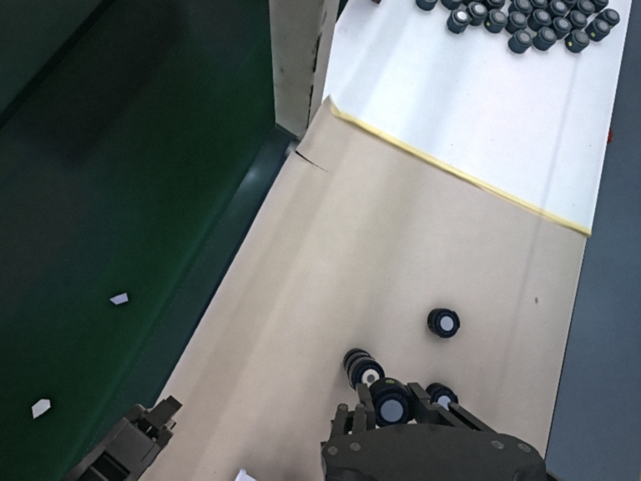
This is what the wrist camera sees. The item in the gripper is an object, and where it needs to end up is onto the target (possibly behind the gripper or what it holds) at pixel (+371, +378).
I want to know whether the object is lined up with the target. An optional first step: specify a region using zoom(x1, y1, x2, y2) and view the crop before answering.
zoom(350, 350, 450, 450)
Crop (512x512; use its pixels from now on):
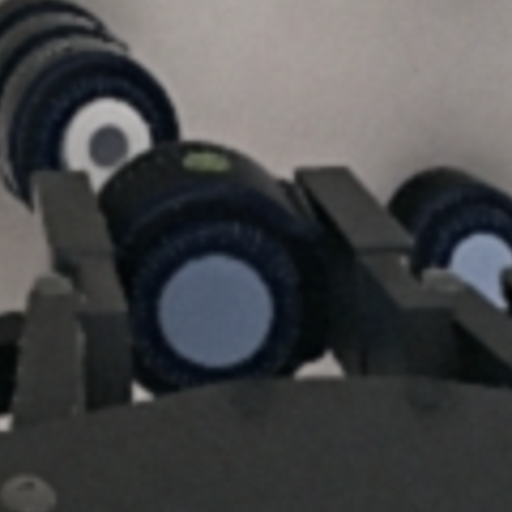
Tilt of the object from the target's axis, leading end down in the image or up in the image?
Up
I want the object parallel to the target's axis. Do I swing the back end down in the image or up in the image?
Up
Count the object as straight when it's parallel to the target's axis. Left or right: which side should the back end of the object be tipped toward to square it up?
Right
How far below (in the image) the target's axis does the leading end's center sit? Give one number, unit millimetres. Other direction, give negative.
0.2
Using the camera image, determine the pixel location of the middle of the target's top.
[109, 148]
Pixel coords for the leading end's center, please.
[197, 246]
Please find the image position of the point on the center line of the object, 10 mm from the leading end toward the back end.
[218, 299]
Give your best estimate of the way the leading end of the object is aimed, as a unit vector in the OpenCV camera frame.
[0.01, -0.03, 1.00]
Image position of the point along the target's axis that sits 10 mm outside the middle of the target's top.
[129, 171]
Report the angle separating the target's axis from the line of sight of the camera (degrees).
25 deg
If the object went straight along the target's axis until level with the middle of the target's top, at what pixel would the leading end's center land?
[109, 149]
